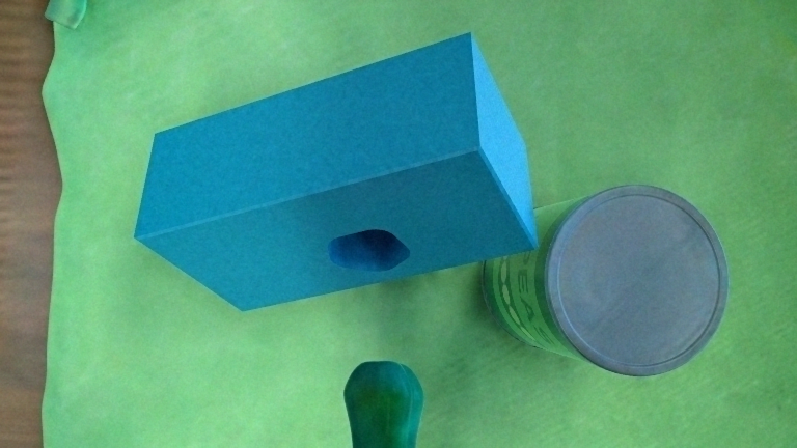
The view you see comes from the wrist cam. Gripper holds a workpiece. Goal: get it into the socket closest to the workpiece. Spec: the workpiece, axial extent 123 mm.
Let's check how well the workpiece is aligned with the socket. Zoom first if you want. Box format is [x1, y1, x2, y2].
[260, 118, 590, 448]
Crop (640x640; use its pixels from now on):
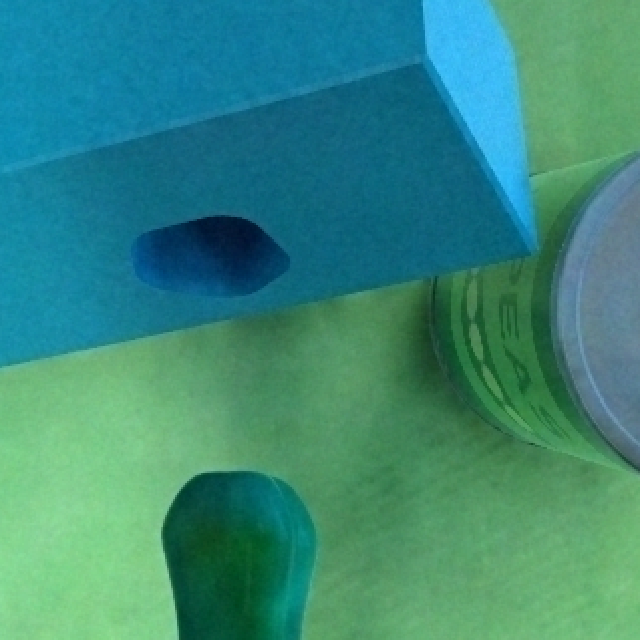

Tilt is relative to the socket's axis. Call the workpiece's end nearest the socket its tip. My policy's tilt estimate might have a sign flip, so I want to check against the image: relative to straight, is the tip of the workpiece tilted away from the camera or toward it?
The tip is tilted toward the camera.

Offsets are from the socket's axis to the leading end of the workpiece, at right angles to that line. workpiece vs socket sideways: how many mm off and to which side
3.4 mm, right

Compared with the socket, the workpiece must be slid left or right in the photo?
Left

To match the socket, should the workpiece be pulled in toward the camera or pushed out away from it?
Pulled in
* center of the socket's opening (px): [210, 258]
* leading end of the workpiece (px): [238, 474]
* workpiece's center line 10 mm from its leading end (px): [237, 565]
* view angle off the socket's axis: 60.4 degrees
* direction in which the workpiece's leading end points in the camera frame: [0.00, -0.94, 0.34]
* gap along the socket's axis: 24.0 mm
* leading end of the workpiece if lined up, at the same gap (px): [207, 451]
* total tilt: 12.0 degrees
